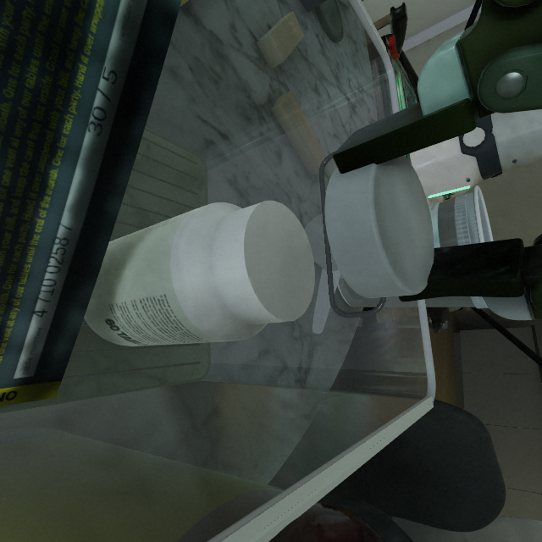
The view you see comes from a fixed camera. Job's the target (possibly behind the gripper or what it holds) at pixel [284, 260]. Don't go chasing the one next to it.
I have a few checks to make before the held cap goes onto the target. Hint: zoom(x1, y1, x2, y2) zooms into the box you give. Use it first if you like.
zoom(140, 110, 440, 410)
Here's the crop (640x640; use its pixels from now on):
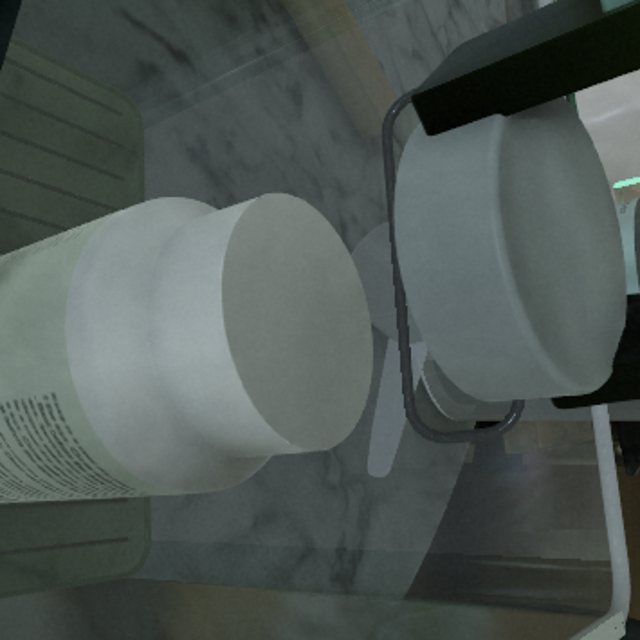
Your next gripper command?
Swing the held cap's tail end 7° to the far side, pivoting on its leading end. Shift the held cap 4 mm toward the bottom of the picture and 20 mm to the near side. Then push it straight on.
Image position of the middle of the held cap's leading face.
(476, 256)
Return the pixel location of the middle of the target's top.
(308, 320)
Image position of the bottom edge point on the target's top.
(336, 447)
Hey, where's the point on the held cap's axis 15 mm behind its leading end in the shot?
(568, 235)
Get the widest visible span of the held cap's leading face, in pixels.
293 px
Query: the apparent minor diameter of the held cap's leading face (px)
138 px
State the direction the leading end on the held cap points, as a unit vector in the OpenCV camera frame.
[-0.73, 0.13, 0.67]
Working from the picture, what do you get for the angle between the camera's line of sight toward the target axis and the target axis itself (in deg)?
57°
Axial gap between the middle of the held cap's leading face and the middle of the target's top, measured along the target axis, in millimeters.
21 mm
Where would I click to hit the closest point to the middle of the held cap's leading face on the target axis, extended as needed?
(433, 293)
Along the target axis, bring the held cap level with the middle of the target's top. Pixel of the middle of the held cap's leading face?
(361, 283)
